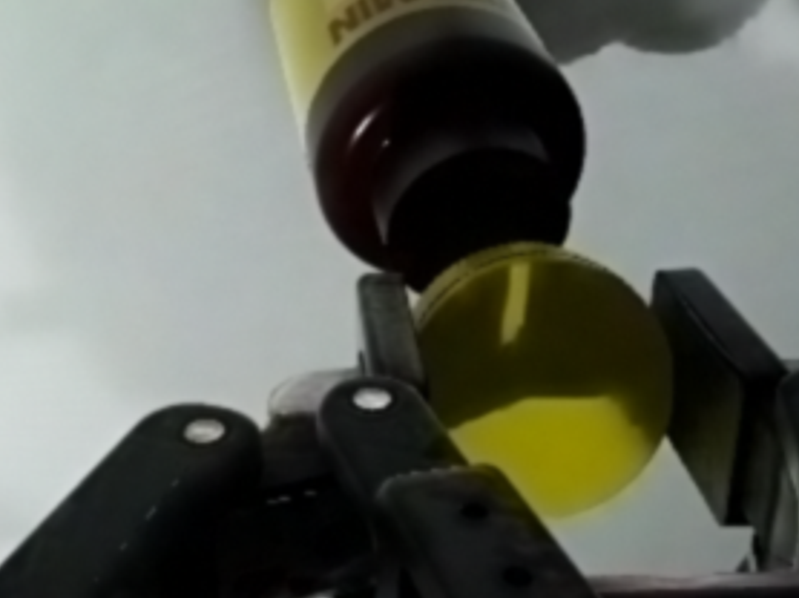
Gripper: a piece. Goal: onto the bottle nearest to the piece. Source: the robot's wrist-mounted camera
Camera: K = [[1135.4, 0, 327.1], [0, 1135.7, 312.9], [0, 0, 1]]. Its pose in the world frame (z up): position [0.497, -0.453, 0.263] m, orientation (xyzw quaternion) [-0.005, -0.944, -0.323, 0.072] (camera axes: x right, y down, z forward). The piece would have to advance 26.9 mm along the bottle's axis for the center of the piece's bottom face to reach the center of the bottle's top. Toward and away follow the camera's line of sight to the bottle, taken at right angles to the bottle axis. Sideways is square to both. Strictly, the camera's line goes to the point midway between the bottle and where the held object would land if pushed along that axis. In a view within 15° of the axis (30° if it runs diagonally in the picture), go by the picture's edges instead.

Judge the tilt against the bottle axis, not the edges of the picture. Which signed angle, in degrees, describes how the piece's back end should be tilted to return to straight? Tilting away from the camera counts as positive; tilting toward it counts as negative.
+27.5°

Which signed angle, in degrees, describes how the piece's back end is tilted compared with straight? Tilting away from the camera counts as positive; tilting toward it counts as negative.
-27.5°

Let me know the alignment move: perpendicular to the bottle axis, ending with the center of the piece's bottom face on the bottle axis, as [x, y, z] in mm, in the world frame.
[1.2, -8.2, 0.0]

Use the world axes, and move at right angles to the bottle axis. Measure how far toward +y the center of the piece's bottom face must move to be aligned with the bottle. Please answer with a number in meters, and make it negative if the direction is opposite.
-0.0082

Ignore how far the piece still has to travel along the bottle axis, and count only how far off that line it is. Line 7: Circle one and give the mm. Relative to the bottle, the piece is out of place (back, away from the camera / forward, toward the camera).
Back, away from the camera, 7.9 mm

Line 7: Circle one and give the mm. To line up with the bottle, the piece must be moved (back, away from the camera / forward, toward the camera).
Forward, toward the camera, 7.9 mm

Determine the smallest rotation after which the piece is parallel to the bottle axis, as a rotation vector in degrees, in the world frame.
[-27, -7, 0]
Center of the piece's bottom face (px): (522, 369)
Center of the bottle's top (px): (479, 230)
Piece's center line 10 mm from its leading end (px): (535, 385)
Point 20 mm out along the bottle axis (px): (510, 301)
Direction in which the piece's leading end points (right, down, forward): [-0.02, -0.19, 0.98]
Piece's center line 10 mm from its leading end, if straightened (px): (540, 413)
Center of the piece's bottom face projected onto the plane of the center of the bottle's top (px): (480, 269)
